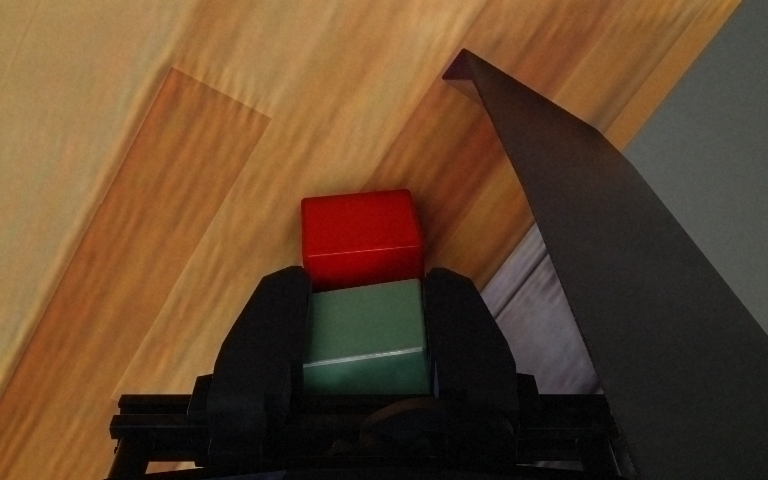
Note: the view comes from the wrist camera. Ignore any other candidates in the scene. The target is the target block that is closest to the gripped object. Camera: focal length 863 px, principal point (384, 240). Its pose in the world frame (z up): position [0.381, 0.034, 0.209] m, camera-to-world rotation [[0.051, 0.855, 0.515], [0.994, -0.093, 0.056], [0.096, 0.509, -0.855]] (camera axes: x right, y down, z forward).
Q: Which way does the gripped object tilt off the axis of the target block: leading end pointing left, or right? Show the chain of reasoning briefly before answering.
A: Leading end at (368, 336)
20 mm back along its center line: (368, 387)
If it were straight, that would be at (375, 390)
The difference has a component of 6.8 px left
At about 4.48 px/mm, that's 6.8 / 4.48 = 1.5 mm
Its rear end leans asin(1.5 / 20) = 4° that way, so its leading end points right
So: right

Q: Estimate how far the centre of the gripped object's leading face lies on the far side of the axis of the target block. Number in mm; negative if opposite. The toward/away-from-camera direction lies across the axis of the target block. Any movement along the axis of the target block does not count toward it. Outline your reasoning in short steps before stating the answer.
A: Leading end at (368, 336), target block at (367, 297)
Gap along the axis ≈ 10.6 mm
Pushed straight on, it lands at (365, 311)
Its miss has a component of 12.8 px farther from the camera
Scale that way ≈ 3.24 px/mm
Offset = 12.8 / 3.24 = 4.0 mm
So: 4.0

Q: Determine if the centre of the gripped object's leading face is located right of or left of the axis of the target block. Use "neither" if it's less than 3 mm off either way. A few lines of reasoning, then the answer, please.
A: Leading end at (368, 336), target block at (367, 297)
Gap along the axis ≈ 10.6 mm
Pushed straight on, it lands at (365, 311)
Its miss has a component of 3.7 px left
Scale that way ≈ 3.96 px/mm
Offset = 3.7 / 3.96 = 0.9 mm
So: neither

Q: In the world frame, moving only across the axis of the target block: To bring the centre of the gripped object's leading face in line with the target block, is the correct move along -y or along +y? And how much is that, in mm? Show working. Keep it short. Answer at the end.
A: Move right ≈ 0.9 mm, along [-0.05, 1.00, 0.00]
Move farther from the camera ≈ -4.0 mm, along [1.00, 0.05, 0.00]
y: 0.9 × 1.0 + -4.0 × 0.05 = 0.7 mm
So: +y, 0.7 mm

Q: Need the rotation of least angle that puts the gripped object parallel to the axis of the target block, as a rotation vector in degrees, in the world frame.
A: [-4, 3, 0]

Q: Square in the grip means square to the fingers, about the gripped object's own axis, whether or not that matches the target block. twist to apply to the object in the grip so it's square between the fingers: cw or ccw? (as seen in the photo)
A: cw

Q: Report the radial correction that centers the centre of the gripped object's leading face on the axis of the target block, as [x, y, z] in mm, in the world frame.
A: [-4.0, 0.7, 0.0]

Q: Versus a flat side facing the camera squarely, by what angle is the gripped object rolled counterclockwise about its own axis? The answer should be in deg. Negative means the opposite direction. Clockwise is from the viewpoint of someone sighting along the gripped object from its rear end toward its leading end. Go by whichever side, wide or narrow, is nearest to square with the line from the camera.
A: 10

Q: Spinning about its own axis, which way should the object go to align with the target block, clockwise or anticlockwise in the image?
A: It should go clockwise.

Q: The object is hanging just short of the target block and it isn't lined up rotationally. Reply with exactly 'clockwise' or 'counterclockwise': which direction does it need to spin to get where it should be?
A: clockwise

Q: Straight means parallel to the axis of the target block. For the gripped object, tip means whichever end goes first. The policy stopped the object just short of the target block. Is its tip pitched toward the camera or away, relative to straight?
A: Its tip is pitched away from the camera.

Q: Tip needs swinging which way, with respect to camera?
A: Toward the camera.

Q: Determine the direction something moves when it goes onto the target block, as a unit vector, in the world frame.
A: [0.00, 0.00, -1.00]
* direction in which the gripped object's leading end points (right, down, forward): [-0.02, -0.48, 0.88]
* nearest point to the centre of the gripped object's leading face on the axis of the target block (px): (370, 322)
